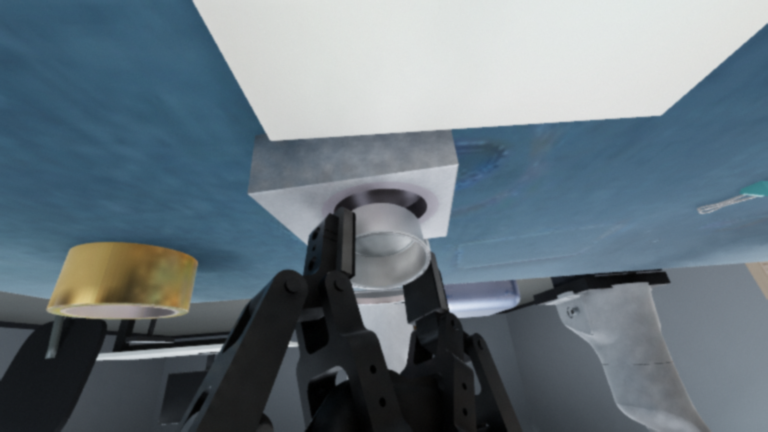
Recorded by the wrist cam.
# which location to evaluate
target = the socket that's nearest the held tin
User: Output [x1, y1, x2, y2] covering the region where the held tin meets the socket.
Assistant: [310, 140, 480, 310]
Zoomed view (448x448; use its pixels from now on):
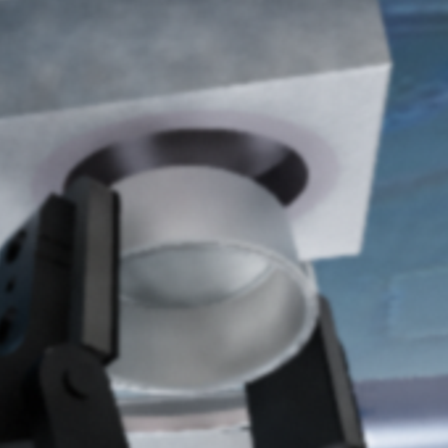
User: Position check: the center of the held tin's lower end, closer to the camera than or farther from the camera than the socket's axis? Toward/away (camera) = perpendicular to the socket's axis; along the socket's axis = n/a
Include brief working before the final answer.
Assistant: Leading end at (180, 242), socket at (186, 190)
Gap along the axis ≈ 7.2 mm
Pushed straight in, it lands at (178, 212)
Its miss has a component of 21.0 px farther from the camera
Scale that way ≈ 2.0 px/mm
Offset = 21.0 / 2.0 = 10.5 mm
Answer: Farther
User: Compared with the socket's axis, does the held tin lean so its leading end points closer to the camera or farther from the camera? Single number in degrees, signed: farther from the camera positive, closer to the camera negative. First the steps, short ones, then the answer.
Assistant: If it were straight, the held tin would be seen about 68° from end-on
It's seen about 50° from end-on
Its rear end leans 68 - 50 = 18° closer to the camera, so its leading end points farther from the camera
Answer: 18
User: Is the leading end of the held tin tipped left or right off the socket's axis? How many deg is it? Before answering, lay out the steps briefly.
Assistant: Leading end at (180, 242)
20 mm back along its center line: (187, 321)
If it were straight, that would be at (187, 335)
The difference has a component of 1.3 px right
At about 5.06 px/mm, that's 1.3 / 5.06 = 0.3 mm
Its rear end leans asin(0.3 / 20) = 1° that way, so its leading end points left
Answer: Left, 1 degree
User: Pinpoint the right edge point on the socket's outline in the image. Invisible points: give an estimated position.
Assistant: (307, 181)
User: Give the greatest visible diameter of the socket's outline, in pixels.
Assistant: 247 px
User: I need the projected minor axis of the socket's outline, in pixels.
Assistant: 107 px
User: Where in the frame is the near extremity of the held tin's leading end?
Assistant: (173, 163)
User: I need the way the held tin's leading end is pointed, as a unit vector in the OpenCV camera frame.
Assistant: [-0.08, -0.72, 0.69]
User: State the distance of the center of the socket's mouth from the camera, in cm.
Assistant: 15.8 cm
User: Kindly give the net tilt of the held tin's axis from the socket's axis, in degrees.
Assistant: 19 degrees
